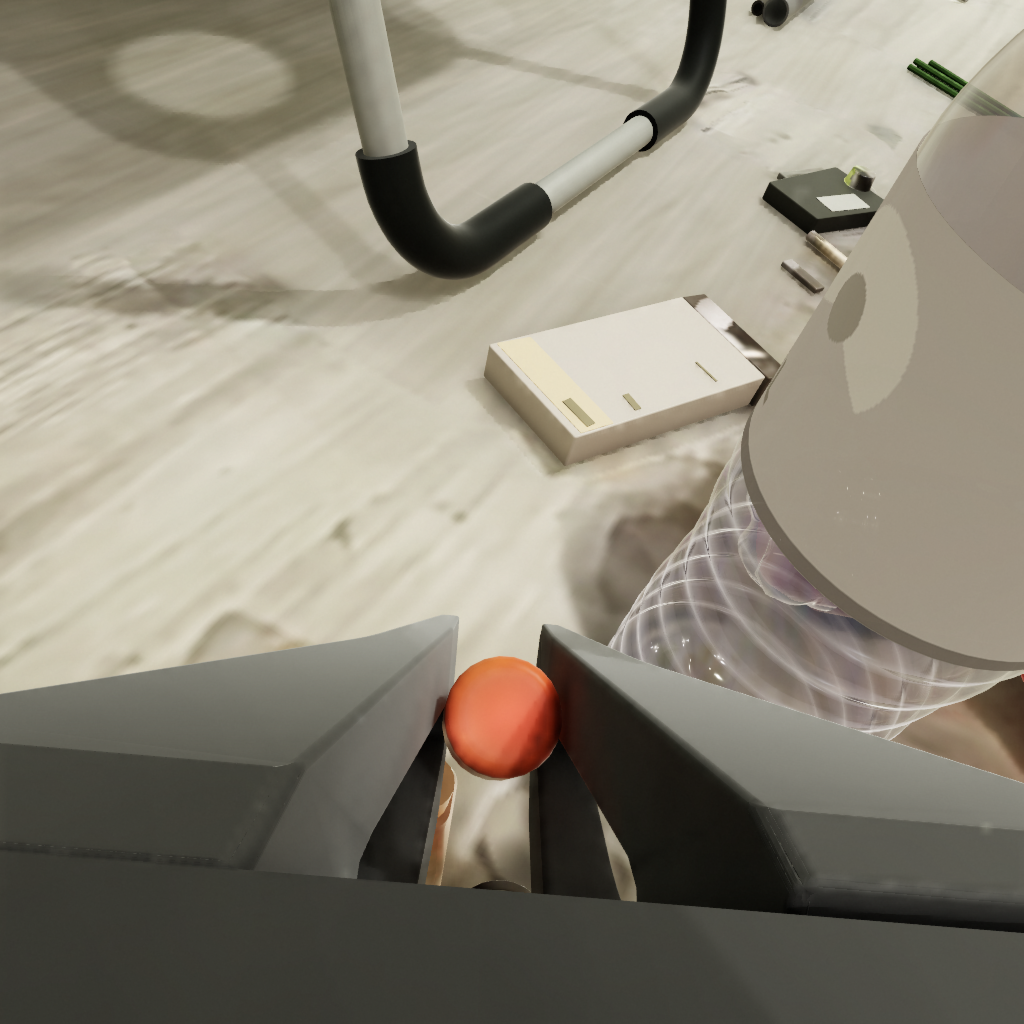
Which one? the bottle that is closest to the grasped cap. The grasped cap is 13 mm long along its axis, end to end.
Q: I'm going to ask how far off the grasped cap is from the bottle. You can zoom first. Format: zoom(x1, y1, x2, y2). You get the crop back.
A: zoom(250, 600, 670, 1020)
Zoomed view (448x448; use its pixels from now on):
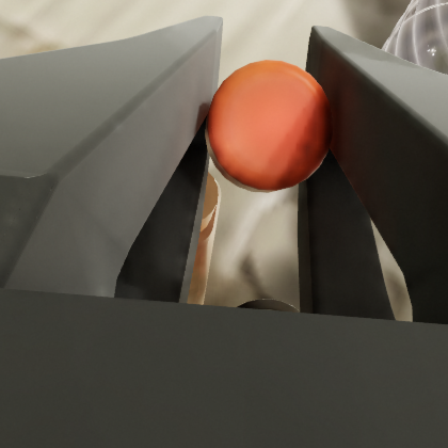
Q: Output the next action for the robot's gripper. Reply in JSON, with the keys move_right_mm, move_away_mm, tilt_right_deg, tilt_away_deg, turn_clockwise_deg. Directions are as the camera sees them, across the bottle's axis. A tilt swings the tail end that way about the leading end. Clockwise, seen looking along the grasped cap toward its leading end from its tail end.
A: {"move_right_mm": -6.3, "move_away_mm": 6.1, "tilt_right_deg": 0, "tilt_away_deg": 18, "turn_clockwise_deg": 0}
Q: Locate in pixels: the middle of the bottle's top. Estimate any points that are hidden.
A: (190, 193)
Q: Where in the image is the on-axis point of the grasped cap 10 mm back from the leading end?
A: (269, 124)
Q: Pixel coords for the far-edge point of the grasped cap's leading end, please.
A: (281, 76)
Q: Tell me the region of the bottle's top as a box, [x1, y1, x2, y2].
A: [162, 165, 218, 222]
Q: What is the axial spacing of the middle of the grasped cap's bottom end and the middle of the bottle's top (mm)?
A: 50.3 mm
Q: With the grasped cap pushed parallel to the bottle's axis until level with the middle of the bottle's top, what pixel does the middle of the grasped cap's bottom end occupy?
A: (213, 243)
